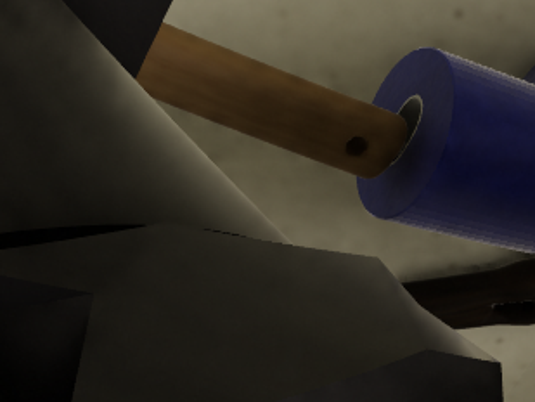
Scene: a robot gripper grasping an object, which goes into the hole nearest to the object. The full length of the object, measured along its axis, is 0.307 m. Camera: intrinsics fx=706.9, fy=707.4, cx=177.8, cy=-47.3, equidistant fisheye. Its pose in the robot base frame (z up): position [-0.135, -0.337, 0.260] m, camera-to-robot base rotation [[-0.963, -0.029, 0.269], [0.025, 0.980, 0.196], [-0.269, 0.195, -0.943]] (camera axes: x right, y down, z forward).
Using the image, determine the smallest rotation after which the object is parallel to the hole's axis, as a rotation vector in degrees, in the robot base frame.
[0, 3, 4]
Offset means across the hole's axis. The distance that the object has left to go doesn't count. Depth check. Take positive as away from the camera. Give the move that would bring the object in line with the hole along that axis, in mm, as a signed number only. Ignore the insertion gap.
+5.6
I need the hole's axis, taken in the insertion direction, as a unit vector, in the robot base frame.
[-0.87, 0.38, -0.30]
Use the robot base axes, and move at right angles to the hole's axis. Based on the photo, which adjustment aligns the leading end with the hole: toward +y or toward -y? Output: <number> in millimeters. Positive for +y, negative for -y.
-3.7
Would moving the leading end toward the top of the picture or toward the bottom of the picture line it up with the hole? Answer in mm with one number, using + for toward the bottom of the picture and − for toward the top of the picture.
-6.1
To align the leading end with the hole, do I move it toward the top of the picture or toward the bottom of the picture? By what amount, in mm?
6.1 mm up
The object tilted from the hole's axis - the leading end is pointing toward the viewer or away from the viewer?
Away
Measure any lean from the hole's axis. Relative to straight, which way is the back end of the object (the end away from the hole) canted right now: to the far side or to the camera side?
Camera side
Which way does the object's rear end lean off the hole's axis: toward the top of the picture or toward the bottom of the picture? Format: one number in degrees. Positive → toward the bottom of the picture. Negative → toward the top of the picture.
-3
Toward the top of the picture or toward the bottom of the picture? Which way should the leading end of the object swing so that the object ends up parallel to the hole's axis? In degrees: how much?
3 degrees up
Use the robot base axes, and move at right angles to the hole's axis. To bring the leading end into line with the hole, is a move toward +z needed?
No
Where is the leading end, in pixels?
[394, 151]
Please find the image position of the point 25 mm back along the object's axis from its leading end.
[320, 124]
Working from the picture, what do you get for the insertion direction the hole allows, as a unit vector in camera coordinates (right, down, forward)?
[0.93, 0.34, 0.12]
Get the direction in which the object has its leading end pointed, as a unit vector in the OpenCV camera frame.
[0.90, 0.40, 0.19]
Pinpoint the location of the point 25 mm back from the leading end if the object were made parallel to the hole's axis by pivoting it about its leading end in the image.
[316, 128]
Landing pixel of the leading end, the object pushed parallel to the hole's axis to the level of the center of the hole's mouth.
[403, 154]
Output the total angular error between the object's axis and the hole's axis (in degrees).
5
